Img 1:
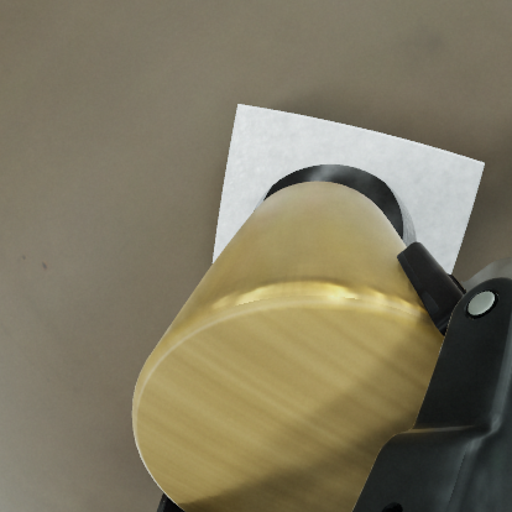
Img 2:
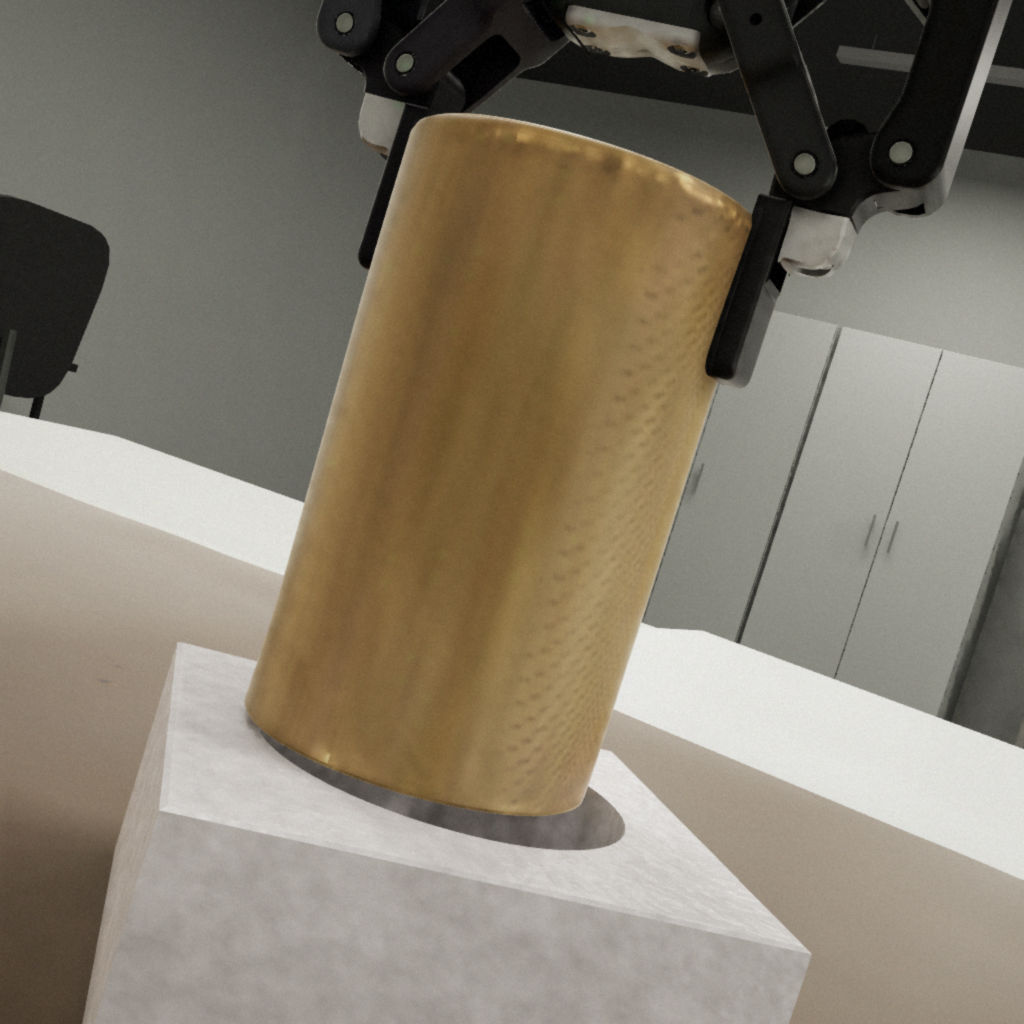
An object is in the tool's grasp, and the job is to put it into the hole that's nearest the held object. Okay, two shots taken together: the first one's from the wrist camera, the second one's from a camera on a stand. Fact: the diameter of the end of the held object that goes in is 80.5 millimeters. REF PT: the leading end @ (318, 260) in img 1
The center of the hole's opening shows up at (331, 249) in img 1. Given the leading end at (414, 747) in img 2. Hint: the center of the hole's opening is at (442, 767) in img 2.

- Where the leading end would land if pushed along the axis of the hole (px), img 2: (412, 753)
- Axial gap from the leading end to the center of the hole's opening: 2 mm
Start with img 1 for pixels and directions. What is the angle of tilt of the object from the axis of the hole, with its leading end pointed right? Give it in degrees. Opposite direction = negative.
-1
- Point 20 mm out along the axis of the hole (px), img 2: (469, 682)
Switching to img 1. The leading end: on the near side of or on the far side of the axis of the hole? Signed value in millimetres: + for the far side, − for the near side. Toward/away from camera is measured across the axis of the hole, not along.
5
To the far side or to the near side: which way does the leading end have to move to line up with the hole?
Near side
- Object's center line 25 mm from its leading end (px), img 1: (317, 278)
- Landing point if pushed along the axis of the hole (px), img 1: (318, 259)
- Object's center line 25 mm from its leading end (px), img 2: (446, 642)
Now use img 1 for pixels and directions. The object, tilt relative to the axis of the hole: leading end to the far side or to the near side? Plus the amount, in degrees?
0°
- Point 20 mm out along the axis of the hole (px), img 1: (331, 262)
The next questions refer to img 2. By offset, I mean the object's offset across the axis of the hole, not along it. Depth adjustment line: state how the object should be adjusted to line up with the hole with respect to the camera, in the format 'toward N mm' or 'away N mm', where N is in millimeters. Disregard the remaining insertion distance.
toward 4 mm
